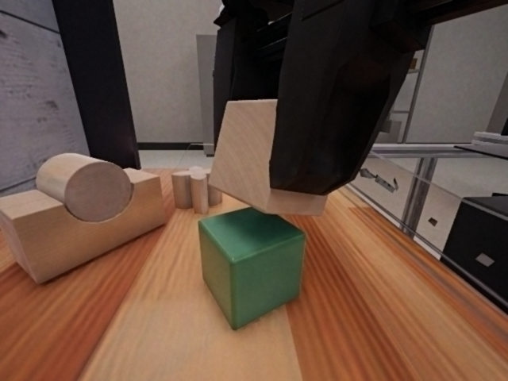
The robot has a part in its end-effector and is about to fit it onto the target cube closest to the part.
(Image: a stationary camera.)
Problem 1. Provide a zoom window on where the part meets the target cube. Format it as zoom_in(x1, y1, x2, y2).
zoom_in(150, 80, 390, 320)
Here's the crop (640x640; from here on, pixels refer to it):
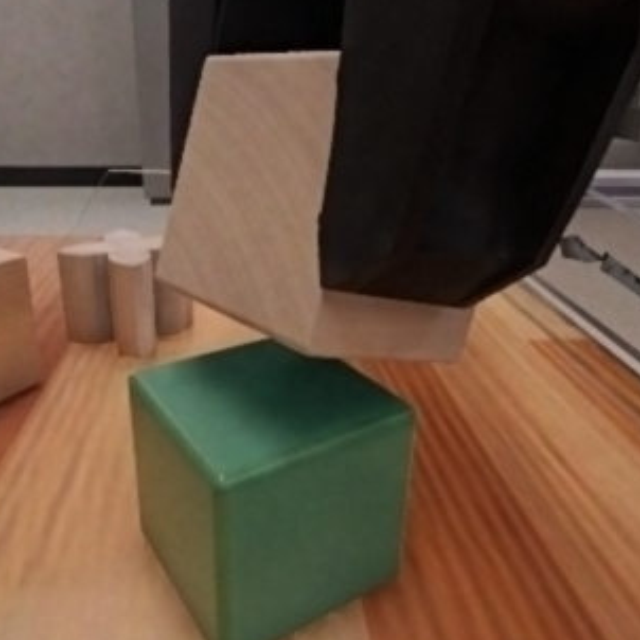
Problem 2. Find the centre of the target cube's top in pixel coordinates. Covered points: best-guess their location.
(265, 387)
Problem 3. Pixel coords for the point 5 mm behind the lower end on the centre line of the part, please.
(314, 286)
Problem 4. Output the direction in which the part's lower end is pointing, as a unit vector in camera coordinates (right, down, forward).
[-0.25, 0.96, 0.12]
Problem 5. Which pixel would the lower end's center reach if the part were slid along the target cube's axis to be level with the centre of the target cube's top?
(302, 382)
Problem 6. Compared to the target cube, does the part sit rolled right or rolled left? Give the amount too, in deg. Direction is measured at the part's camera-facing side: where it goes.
8° right
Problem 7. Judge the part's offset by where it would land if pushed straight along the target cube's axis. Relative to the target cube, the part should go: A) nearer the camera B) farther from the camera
A
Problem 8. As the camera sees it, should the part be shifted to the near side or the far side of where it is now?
the near side
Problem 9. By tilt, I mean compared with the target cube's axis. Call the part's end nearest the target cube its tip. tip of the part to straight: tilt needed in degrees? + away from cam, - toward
+14°
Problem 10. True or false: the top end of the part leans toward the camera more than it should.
False
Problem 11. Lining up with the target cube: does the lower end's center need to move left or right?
Left
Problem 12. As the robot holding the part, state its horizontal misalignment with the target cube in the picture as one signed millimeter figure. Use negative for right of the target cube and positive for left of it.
-4.9 mm
